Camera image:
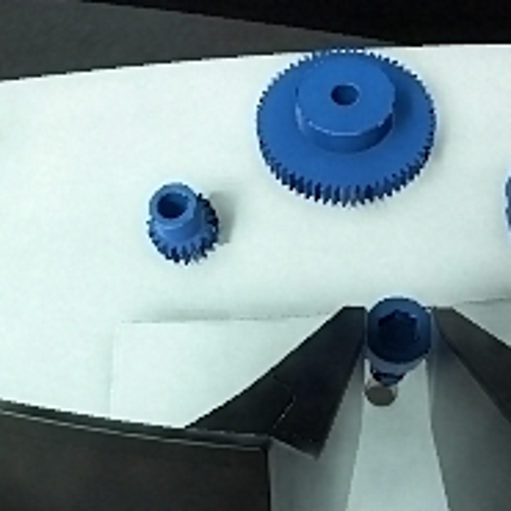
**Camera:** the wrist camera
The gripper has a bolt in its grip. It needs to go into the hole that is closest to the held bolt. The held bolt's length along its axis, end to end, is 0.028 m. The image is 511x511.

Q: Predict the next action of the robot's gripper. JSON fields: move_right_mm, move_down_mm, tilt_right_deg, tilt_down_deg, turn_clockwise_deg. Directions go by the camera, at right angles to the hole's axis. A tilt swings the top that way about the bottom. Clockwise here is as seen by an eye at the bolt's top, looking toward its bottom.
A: {"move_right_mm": 0.3, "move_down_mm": -1.7, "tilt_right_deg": -1, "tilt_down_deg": 0, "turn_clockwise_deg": 0}
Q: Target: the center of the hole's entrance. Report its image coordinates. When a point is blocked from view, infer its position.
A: (381, 389)
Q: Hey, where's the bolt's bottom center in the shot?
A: (387, 367)
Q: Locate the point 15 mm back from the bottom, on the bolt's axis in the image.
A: (393, 349)
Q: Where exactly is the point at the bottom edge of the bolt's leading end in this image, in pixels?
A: (388, 385)
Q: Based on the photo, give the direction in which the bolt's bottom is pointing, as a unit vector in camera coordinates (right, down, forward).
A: [-0.01, 0.54, 0.84]
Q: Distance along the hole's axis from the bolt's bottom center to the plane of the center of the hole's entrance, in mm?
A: Unclear when looking along the axis: roughly 26 to 43 mm. A side view would help.
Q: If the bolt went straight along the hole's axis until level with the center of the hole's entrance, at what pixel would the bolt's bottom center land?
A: (380, 396)
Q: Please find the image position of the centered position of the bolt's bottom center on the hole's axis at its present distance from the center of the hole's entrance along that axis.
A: (388, 360)
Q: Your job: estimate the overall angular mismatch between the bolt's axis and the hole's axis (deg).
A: 1
